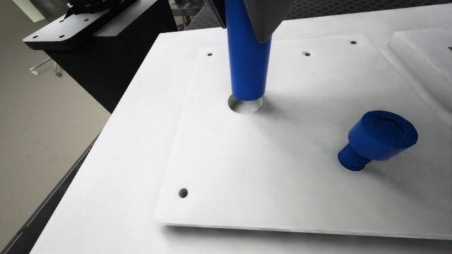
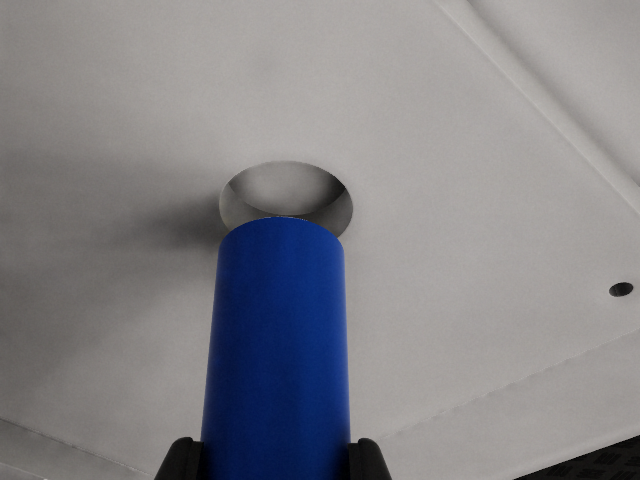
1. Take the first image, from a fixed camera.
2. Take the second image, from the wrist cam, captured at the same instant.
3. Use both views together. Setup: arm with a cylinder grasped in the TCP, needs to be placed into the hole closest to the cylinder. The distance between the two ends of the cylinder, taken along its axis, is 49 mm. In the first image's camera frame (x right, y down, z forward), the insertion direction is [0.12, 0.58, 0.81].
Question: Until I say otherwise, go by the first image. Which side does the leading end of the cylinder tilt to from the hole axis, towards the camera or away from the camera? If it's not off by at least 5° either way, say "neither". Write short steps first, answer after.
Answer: Leading end at (248, 90)
20 mm back along its center line: (249, 48)
If it were straight, that would be at (247, 50)
The difference has a component of 1.3 px away from the camera
At about 1.43 px/mm, that's 1.3 / 1.43 = 0.9 mm
Its back end leans asin(0.9 / 20) = 3° that way, so its leading end points towards the camera
Final answer: neither

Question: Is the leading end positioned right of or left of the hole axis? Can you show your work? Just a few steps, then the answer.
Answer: Leading end at (248, 90), hole at (244, 100)
Gap along the axis ≈ 5.8 mm
Pushed straight in, it lands at (248, 99)
Its miss has a component of 3.3 px right
Scale that way ≈ 2.0 px/mm
Offset = 3.3 / 2.0 = 1.6 mm
Final answer: Right

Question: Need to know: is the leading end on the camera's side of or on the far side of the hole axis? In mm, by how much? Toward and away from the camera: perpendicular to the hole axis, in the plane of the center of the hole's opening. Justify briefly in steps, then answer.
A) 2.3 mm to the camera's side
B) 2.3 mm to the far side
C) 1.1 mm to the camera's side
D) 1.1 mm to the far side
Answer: The first image: leading end at (248, 90), hole at (244, 100)
The second image: leading end at (281, 254), hole at (286, 210)
Let g be the gap along the axis, d the offset away from the first image's camera, and s the offset to the right in the first image
s ≈ 1.6 mm
In the first image it looks 4.8 mm out along the axis: 0.7 g + 0.71 d - 0.01 s = 4.8
In the second image it looks -0.3 mm across the axis (right is positive): 0.74 d - 0.68 s = -0.3
Solving: g = 5.8 mm, d = 1.1 mm
Final answer: D

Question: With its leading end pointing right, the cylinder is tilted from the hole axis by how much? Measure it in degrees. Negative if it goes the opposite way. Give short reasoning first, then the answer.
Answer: Leading end at (248, 90)
20 mm back along its center line: (249, 48)
If it were straight, that would be at (247, 50)
The difference has a component of 1.4 px right
At about 2.67 px/mm, that's 1.4 / 2.67 = 0.5 mm
Its back end leans asin(0.5 / 20) = 1° that way, so its leading end points left
Final answer: -1

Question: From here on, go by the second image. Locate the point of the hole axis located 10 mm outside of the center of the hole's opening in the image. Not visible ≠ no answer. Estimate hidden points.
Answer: (283, 270)

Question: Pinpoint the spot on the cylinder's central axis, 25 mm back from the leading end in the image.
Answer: (275, 442)

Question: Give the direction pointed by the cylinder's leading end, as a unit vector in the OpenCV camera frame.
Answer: [-0.01, -0.78, 0.62]

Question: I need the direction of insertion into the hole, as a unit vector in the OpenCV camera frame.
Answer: [0.00, -0.75, 0.66]

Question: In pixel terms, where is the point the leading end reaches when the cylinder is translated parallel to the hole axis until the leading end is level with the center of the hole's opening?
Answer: (283, 220)
